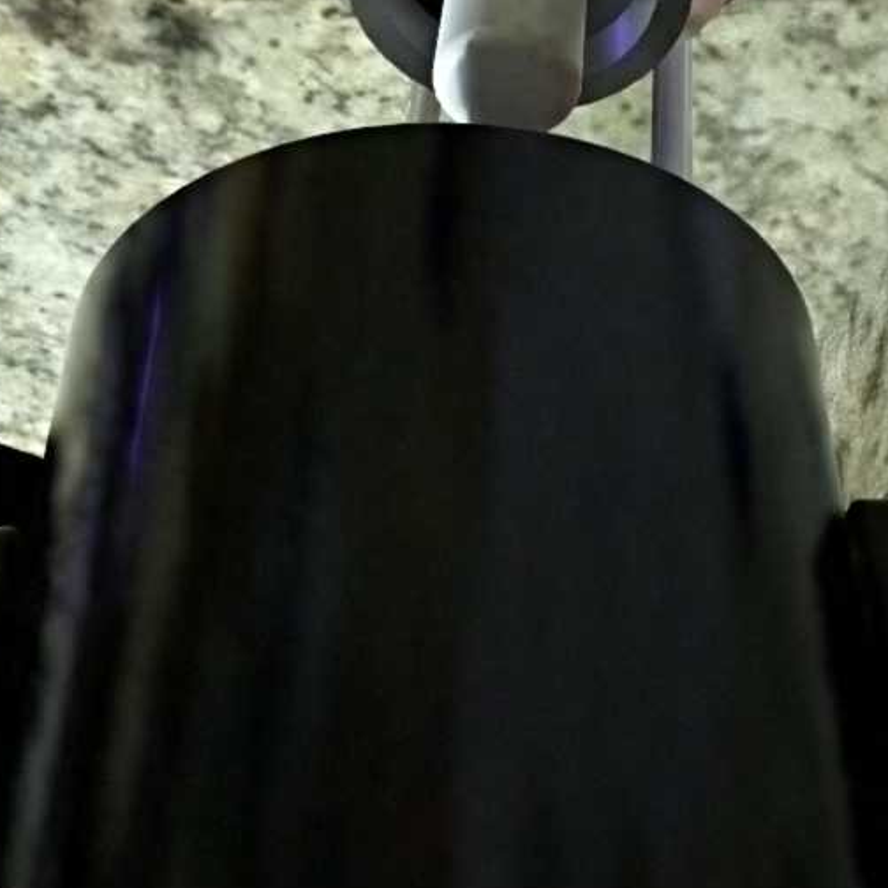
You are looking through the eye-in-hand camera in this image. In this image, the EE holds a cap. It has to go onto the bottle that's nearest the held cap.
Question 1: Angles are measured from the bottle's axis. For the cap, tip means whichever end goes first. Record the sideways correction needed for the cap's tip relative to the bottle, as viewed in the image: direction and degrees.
Right, 5°

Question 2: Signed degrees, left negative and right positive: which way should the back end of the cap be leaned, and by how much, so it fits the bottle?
-5°

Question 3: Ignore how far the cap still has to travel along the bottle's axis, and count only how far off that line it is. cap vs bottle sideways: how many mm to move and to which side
1.8 mm, right

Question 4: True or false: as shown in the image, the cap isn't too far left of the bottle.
False

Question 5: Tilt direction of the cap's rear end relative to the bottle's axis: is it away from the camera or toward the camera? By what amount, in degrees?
away, 1°

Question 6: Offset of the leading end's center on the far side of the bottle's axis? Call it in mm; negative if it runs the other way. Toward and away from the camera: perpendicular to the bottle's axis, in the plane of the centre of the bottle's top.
3.5

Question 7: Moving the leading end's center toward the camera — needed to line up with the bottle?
yes

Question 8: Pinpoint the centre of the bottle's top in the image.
[504, 92]

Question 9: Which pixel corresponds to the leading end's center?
[443, 384]

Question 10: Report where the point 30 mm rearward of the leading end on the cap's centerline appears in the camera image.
[437, 810]

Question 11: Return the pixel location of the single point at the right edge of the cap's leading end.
[808, 402]

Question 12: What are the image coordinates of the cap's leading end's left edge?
[69, 366]

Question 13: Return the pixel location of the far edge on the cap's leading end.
[419, 586]

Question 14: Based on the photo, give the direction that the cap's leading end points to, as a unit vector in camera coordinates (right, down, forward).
[0.00, -0.66, 0.75]

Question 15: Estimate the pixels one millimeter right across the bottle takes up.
12.5

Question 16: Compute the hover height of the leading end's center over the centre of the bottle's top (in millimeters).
26.9 mm

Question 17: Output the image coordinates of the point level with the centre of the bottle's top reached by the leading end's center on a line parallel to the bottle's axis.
[477, 122]

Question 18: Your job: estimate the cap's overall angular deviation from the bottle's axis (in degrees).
6°
